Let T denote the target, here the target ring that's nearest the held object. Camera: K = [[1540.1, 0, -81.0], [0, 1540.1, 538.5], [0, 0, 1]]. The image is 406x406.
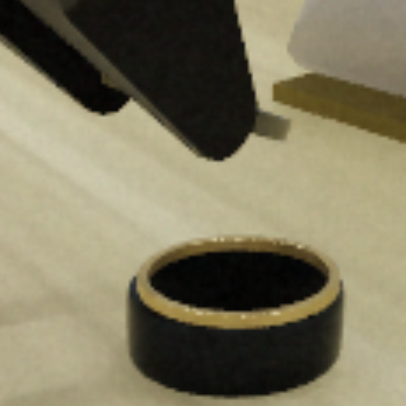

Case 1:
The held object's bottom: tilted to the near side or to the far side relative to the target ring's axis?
near side
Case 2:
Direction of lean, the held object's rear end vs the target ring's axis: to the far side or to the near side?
far side
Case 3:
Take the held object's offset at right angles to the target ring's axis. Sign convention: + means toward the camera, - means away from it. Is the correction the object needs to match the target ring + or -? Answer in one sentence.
The correction is +.
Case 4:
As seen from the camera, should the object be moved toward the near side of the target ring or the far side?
near
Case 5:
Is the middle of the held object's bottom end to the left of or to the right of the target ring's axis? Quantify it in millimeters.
5.0 mm left
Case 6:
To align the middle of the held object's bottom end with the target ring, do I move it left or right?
right
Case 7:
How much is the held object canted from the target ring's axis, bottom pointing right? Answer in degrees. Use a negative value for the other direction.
-20
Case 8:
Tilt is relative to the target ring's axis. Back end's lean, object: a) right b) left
a
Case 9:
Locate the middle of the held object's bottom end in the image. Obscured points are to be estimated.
(192, 112)
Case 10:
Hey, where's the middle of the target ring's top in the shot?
(237, 271)
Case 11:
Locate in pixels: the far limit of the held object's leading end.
(185, 107)
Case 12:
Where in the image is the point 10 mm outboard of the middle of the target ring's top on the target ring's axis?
(239, 181)
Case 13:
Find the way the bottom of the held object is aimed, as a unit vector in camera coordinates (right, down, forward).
[-0.29, 0.90, 0.33]
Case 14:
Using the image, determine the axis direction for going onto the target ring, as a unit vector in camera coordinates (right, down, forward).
[0.09, 0.84, 0.53]
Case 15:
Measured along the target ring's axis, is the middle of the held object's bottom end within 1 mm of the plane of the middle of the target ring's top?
no
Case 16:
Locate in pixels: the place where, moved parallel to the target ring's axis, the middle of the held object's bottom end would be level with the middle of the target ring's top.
(192, 234)
